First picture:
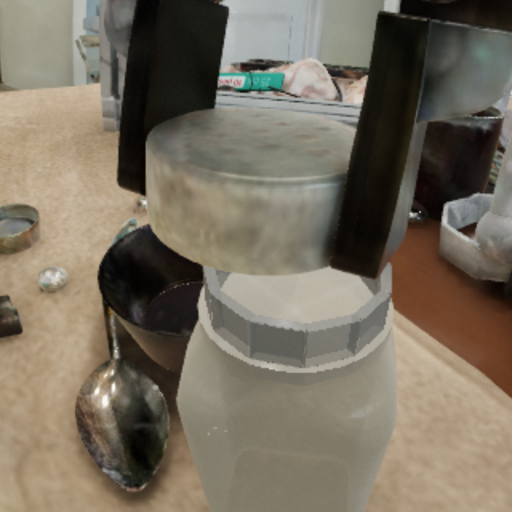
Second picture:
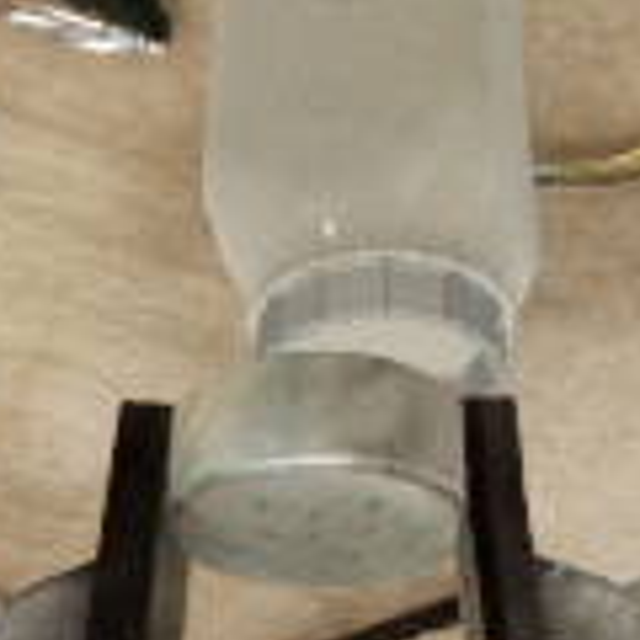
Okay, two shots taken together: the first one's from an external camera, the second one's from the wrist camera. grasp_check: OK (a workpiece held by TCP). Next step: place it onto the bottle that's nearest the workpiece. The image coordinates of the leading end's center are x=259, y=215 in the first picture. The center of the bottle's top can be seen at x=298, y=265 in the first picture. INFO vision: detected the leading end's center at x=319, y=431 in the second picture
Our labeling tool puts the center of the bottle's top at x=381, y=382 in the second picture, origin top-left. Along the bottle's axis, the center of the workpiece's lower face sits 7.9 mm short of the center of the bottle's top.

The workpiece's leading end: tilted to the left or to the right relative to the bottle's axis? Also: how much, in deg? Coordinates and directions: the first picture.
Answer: 2° left

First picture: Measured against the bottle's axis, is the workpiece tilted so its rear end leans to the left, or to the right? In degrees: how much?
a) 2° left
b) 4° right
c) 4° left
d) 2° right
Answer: d

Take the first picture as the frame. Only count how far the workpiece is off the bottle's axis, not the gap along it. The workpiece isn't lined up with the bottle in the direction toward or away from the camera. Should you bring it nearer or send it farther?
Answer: Nearer

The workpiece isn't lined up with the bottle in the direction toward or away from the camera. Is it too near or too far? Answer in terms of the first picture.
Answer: Too far

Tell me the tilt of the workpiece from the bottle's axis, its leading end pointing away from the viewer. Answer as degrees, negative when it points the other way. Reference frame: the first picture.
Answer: -2
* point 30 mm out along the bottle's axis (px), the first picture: x=310, y=107
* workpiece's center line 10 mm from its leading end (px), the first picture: x=263, y=165
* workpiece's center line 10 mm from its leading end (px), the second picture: x=319, y=496
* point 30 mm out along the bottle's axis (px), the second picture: x=384, y=583
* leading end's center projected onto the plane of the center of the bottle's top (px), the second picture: x=320, y=381
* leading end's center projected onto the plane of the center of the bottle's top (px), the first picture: x=259, y=251

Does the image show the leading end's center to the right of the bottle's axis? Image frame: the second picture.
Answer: no
